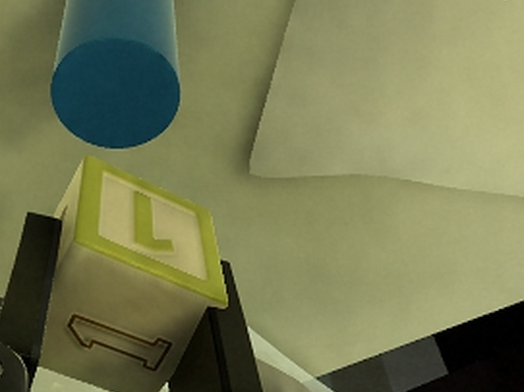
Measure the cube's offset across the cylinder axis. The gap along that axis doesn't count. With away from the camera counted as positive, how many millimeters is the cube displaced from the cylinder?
18.5 mm

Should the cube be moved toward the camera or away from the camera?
toward the camera

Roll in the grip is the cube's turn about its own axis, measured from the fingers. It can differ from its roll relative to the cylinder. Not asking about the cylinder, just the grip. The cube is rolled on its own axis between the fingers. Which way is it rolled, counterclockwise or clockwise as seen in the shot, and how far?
Clockwise, 10°

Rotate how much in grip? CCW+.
+10°

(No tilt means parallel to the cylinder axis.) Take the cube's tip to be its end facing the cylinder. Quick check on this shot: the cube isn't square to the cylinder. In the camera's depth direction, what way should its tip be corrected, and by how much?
Toward the camera, 10°

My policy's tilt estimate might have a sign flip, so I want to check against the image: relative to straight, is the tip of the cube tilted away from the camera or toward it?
The tip is tilted away from the camera.

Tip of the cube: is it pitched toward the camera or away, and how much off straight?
Away, 10°

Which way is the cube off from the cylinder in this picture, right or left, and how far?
Right, 1.9 mm

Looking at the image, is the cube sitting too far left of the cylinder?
No

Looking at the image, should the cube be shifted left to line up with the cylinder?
Yes
